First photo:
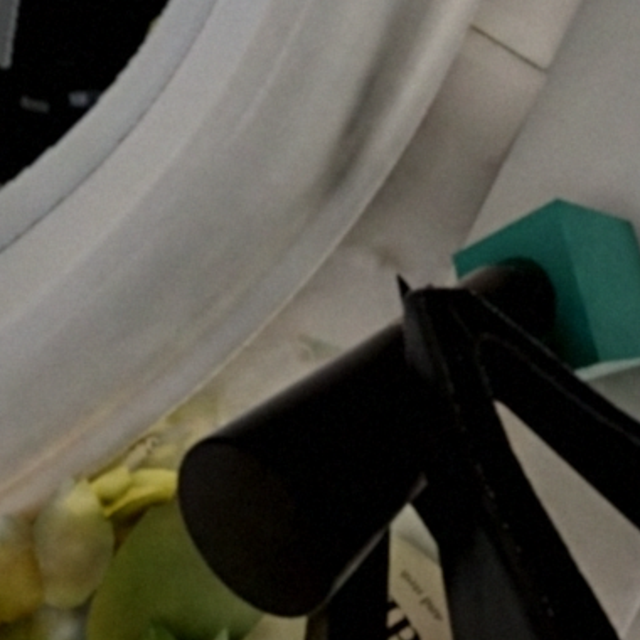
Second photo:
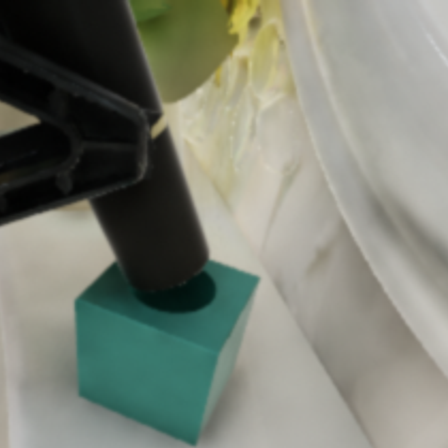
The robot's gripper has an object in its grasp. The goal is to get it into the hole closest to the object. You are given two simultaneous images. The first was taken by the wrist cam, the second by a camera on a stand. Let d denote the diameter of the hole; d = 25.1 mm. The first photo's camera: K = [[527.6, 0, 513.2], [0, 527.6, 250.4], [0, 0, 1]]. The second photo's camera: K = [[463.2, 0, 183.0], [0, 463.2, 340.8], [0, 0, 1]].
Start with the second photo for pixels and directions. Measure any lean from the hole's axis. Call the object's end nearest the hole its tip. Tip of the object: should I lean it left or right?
Left.

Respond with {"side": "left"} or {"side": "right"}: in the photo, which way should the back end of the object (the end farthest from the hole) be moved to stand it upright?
{"side": "right"}

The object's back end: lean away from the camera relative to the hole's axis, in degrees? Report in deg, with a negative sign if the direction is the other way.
1

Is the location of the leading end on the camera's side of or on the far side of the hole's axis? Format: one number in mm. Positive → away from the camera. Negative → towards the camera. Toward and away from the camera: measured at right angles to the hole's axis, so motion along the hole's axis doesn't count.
1

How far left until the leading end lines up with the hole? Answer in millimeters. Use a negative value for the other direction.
-2

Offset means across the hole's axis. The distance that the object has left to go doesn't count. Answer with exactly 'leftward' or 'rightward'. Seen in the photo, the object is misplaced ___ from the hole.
leftward

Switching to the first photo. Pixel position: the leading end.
(502, 313)

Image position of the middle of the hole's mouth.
(515, 305)

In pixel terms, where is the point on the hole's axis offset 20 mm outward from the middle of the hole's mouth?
(458, 303)

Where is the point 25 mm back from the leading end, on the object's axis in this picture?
(451, 356)

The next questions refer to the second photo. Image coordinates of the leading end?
(168, 265)

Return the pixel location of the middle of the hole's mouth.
(172, 284)

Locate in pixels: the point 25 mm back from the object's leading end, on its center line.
(133, 180)

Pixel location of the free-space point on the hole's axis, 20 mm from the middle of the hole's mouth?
(181, 221)

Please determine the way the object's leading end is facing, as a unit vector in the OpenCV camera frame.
[0.31, 0.72, 0.62]

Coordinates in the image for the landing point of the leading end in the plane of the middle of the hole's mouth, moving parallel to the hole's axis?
(165, 282)

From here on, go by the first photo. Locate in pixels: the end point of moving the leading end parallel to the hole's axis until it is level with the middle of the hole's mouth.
(517, 313)
